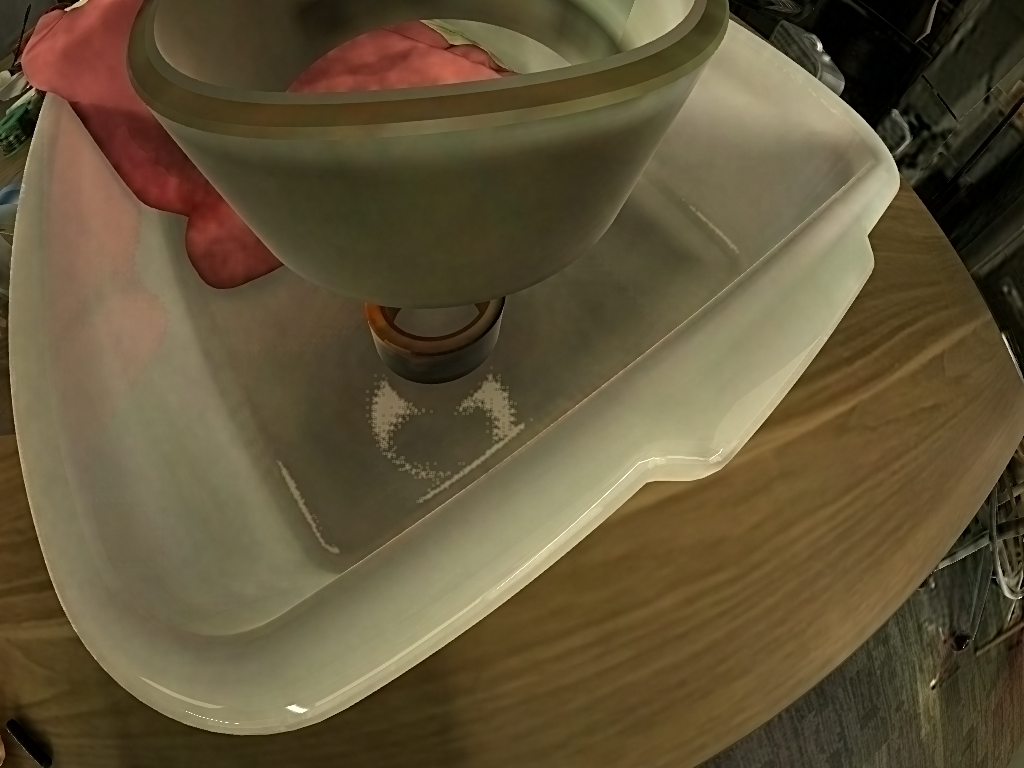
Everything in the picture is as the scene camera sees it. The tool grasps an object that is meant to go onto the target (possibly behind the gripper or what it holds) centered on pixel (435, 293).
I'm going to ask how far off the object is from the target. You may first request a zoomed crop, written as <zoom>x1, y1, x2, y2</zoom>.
<zoom>190, 0, 820, 630</zoom>
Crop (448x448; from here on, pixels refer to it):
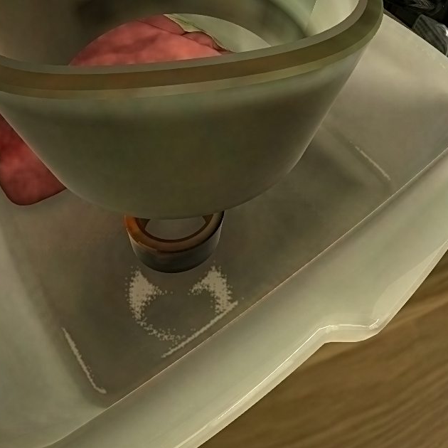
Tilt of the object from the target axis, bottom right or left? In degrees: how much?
Right, 3°
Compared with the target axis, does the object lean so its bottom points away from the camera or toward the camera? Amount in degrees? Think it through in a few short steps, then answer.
If it were straight, the object would be seen about 56° from end-on
It's seen about 43° from end-on
Its upper end leans 56 - 43 = 13° toward the camera, so its bottom points away from the camera
So: Away, 13°
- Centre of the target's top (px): (174, 208)
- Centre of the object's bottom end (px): (171, 84)
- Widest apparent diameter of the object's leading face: 279 px
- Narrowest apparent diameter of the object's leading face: 212 px
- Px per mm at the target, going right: 2.2
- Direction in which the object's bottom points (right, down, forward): [-0.09, 0.16, 0.98]
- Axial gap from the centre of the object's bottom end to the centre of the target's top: 66.9 mm
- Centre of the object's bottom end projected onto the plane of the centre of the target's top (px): (174, 209)
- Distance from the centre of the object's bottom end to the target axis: 0.4 mm
